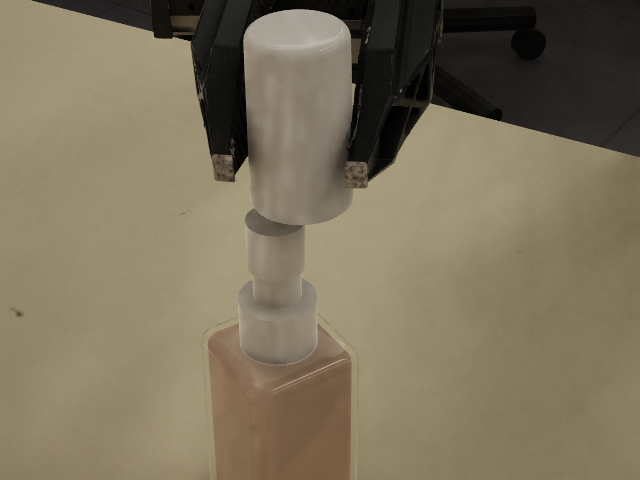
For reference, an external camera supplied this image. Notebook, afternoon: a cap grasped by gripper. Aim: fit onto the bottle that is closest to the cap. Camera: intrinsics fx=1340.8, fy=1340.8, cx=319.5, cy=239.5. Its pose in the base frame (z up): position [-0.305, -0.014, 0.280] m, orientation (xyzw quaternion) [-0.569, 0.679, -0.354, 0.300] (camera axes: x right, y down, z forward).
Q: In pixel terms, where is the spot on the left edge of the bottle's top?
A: (244, 216)

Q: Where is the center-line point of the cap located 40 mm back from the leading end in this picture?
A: (297, 39)

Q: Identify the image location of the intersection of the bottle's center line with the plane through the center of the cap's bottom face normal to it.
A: (274, 189)

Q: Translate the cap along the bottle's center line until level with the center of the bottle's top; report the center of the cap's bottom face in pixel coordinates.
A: (302, 223)

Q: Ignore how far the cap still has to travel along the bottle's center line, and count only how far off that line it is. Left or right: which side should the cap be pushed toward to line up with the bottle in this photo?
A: left

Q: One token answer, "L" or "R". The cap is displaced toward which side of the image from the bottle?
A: R

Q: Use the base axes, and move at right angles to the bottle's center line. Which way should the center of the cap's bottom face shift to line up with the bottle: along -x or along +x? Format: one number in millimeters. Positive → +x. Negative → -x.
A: 4.3

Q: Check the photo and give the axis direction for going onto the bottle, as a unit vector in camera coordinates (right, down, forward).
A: [0.00, 0.82, 0.57]

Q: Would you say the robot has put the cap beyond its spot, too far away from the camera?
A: No

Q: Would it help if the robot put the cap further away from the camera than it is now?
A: Yes

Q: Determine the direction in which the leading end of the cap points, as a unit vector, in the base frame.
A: [-0.01, -0.01, -1.00]

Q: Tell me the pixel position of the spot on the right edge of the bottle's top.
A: (305, 215)

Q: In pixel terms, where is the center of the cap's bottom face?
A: (302, 197)

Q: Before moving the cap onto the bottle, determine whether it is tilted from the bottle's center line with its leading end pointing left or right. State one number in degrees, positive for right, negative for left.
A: 1

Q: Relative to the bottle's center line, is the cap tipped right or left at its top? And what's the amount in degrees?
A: left, 1°

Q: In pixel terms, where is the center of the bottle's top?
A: (275, 216)

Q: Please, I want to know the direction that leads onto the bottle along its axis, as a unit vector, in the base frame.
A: [0.00, 0.00, -1.00]
